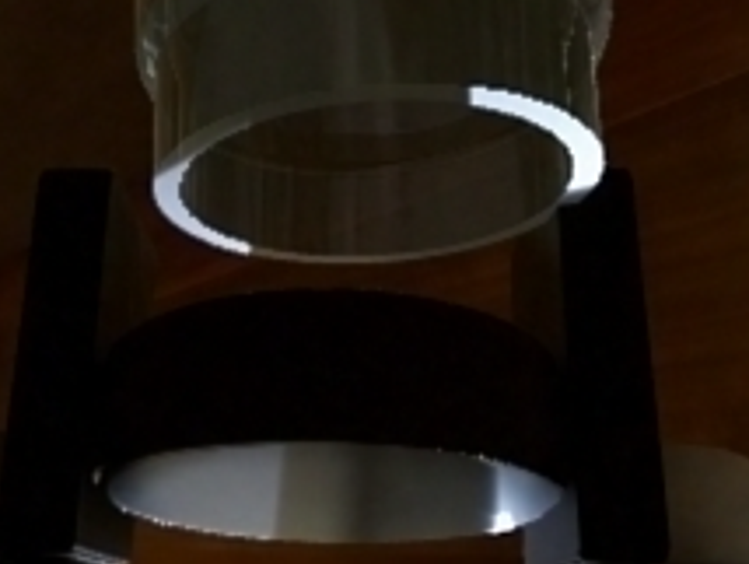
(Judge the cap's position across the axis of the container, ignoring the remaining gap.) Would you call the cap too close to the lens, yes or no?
No
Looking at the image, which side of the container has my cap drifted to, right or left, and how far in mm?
Left, 5.0 mm
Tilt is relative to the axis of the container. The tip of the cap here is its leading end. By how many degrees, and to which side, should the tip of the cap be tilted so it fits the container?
3° to the left
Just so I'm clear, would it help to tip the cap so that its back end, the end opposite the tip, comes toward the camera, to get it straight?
No
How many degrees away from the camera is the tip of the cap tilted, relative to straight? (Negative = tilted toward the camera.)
11°
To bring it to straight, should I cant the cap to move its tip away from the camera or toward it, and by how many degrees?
Tip toward the camera, 11°
